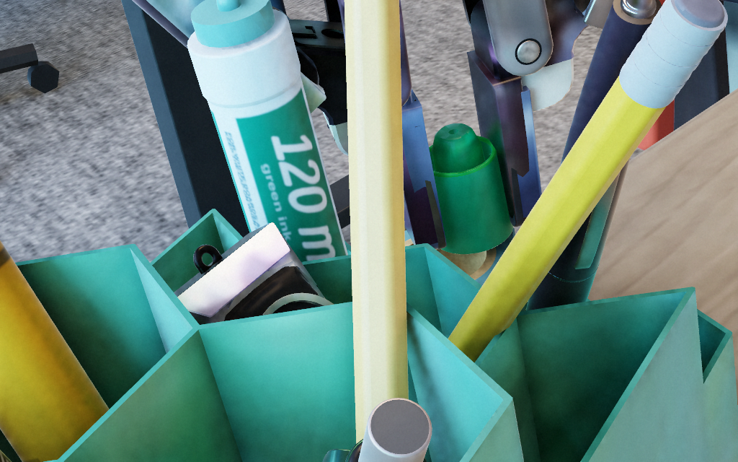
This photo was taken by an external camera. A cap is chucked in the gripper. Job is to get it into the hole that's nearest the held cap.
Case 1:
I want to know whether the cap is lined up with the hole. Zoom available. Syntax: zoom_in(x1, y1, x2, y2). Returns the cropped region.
zoom_in(320, 60, 620, 360)
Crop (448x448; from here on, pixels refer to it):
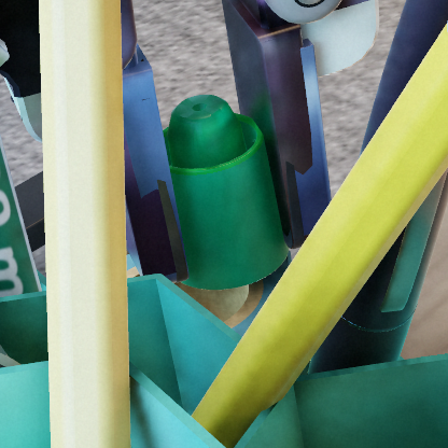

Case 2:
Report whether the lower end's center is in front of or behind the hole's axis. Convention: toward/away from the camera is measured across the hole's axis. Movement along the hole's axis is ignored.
behind

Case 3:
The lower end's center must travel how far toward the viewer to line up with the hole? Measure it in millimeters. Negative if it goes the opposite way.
+4.4
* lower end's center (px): [228, 255]
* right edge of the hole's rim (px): [248, 283]
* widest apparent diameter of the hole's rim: 137 px
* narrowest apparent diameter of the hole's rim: 75 px
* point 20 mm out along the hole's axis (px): [157, 187]
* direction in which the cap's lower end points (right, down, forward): [0.20, 0.82, 0.53]

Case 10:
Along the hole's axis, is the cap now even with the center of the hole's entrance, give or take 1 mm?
no
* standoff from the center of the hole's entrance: 3.0 mm
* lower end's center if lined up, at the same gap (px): [177, 281]
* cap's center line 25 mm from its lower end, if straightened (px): [202, 116]
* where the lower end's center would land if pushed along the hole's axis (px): [231, 271]
